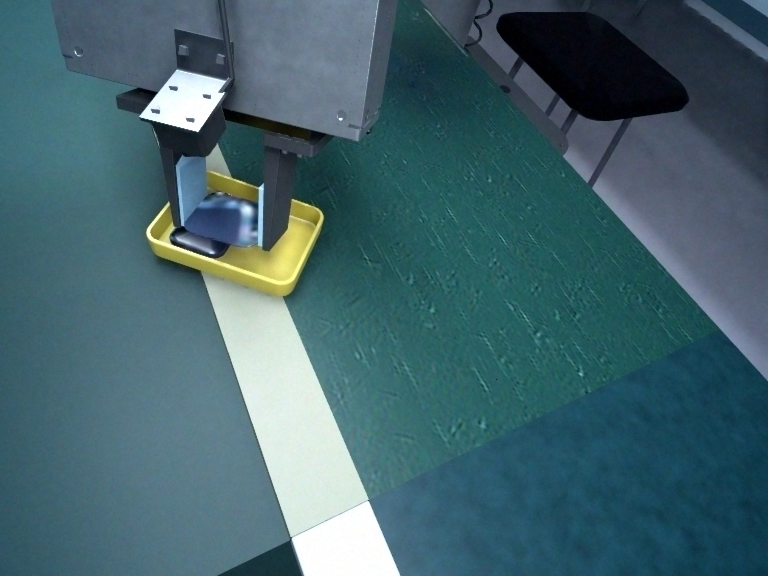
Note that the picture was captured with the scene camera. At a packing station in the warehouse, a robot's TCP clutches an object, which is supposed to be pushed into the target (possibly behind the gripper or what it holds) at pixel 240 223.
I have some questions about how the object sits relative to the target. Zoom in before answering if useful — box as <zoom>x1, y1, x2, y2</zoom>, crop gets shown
<zoom>90, 70, 470, 450</zoom>
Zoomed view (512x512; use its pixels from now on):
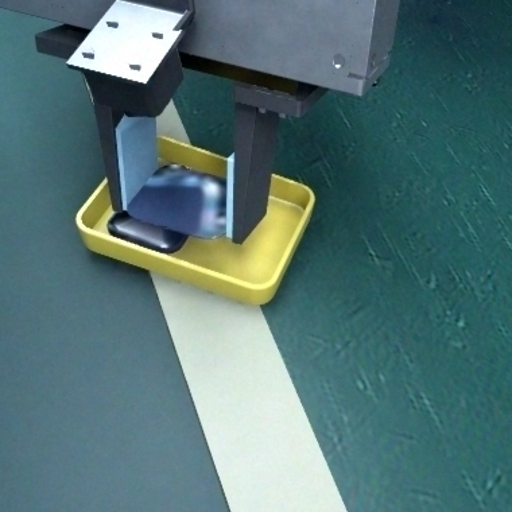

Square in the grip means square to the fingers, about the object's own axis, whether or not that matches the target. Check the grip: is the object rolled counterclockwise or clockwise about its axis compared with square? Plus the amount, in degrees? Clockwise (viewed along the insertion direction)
clockwise, 2°

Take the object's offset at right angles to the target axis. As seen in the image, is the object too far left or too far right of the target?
Too far left

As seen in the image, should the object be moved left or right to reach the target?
Right

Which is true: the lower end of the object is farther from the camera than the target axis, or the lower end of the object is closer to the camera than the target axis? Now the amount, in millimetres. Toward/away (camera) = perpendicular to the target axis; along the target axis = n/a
closer, 7.3 mm

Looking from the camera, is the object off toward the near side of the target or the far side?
Near side

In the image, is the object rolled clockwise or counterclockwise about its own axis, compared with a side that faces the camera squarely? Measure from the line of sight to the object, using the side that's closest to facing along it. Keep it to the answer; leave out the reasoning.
clockwise

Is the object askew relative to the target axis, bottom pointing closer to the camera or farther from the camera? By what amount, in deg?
closer, 4°

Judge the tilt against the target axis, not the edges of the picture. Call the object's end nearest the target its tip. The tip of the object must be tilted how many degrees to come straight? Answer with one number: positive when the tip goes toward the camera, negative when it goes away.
-4°

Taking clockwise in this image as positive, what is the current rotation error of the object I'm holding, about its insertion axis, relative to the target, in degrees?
+2°

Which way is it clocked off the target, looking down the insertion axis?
Clockwise
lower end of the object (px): (190,202)
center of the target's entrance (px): (202,206)
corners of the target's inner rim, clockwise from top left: (146,133), (314,191), (267,289), (73,223)
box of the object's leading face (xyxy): [129, 169, 248, 239]
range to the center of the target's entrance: 31.8 cm
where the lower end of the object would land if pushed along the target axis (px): (191,218)
